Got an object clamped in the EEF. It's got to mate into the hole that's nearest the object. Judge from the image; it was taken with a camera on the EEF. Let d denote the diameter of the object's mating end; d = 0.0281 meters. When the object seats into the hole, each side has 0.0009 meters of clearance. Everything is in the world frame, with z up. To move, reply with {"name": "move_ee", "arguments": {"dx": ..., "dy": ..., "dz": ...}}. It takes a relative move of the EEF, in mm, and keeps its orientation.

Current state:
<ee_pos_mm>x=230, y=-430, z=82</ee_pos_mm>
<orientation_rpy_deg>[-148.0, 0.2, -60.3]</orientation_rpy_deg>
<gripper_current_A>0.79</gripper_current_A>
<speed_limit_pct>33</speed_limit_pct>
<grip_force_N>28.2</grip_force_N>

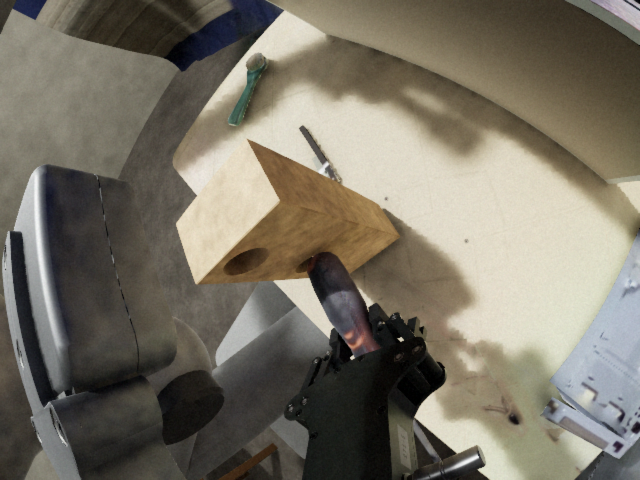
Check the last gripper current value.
0.79 A
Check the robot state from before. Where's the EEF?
x=230, y=-430, z=82
